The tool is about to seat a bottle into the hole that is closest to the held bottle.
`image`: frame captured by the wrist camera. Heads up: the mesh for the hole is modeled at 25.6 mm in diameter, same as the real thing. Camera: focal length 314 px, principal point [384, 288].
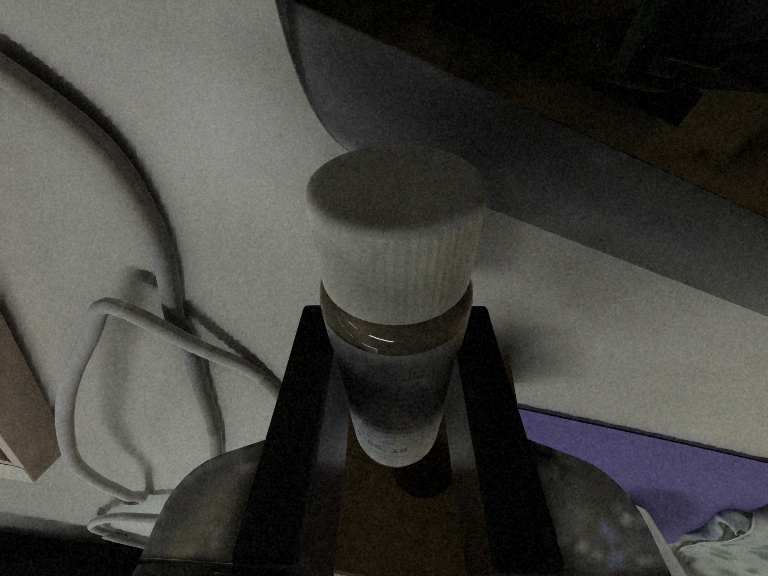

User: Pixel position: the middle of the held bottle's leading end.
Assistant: [396, 424]
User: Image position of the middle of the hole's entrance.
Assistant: [423, 460]
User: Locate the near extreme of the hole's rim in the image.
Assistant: [437, 495]
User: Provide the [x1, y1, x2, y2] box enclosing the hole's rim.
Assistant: [391, 429, 457, 497]
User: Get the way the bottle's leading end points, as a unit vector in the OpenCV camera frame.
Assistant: [0.03, 0.68, 0.73]
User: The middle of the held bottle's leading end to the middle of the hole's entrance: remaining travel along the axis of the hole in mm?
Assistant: 39.6 mm
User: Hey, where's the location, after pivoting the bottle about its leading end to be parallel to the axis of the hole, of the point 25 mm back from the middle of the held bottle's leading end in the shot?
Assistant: [373, 369]
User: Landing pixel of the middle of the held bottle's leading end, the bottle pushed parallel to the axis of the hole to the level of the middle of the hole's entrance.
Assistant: [420, 486]
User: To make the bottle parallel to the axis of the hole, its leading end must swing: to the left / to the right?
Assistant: right
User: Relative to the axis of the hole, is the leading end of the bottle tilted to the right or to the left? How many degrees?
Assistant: left, 8 degrees
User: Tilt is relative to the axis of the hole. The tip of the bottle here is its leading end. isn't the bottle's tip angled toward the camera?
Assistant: no
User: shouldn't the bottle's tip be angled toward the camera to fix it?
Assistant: yes
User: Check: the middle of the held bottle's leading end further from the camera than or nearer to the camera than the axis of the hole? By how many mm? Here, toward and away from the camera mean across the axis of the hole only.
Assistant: nearer, 8.0 mm
